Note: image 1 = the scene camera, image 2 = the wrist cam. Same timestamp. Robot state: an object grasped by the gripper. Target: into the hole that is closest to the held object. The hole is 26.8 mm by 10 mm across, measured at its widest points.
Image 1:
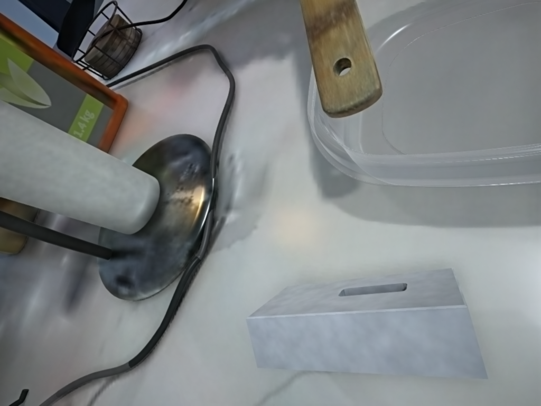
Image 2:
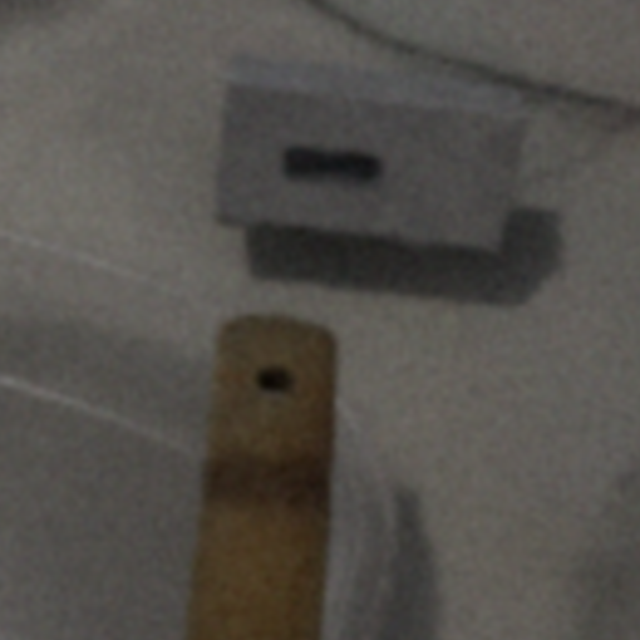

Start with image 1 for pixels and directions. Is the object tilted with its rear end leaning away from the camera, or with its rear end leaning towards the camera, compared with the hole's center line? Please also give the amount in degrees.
away, 12°
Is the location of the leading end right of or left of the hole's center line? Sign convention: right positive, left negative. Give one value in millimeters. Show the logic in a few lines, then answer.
Leading end at (354, 111), hole at (371, 289)
Gap along the axis ≈ 73.0 mm
Pushed straight in, it lands at (402, 284)
Its miss has a component of 30.8 px right
Scale that way ≈ 2.61 px/mm
Offset = 30.8 / 2.61 = 11.8 mm
Answer: 11.8
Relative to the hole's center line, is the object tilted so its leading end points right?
no
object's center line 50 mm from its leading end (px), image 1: (330, 15)
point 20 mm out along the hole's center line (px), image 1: (359, 242)
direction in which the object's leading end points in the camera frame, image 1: [0.15, 0.96, -0.25]
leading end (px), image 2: (278, 325)
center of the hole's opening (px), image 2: (333, 168)
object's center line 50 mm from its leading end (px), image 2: (262, 521)
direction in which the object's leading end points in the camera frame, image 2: [0.11, -0.64, 0.76]
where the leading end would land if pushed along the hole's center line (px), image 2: (289, 173)
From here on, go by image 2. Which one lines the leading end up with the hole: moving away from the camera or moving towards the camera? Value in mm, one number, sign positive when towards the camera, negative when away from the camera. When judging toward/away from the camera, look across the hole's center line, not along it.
1.7
